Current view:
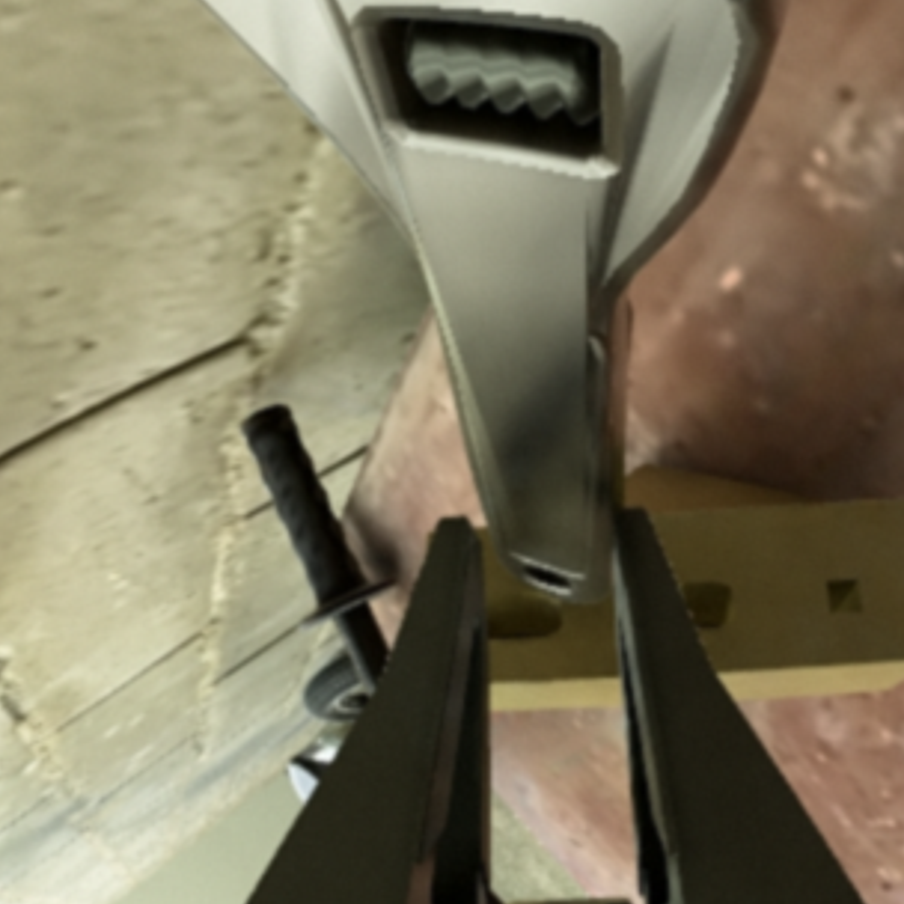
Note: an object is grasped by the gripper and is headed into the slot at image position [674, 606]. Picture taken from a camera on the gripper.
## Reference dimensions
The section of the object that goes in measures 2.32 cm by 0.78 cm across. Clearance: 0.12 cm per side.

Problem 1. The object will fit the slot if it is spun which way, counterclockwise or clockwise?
counterclockwise
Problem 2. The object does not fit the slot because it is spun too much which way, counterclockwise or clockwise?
clockwise
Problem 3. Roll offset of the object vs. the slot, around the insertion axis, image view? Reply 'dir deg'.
cw 21
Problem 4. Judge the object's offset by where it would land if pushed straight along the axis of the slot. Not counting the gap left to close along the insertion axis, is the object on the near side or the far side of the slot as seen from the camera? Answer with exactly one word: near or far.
far
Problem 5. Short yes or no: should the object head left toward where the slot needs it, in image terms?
No
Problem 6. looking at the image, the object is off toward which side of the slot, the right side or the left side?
the left side
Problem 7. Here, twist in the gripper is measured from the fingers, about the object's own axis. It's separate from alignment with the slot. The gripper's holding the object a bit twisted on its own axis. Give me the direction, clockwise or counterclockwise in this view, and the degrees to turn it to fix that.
Counterclockwise, 23°
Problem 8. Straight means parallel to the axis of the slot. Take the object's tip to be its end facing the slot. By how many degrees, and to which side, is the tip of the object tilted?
8° to the left
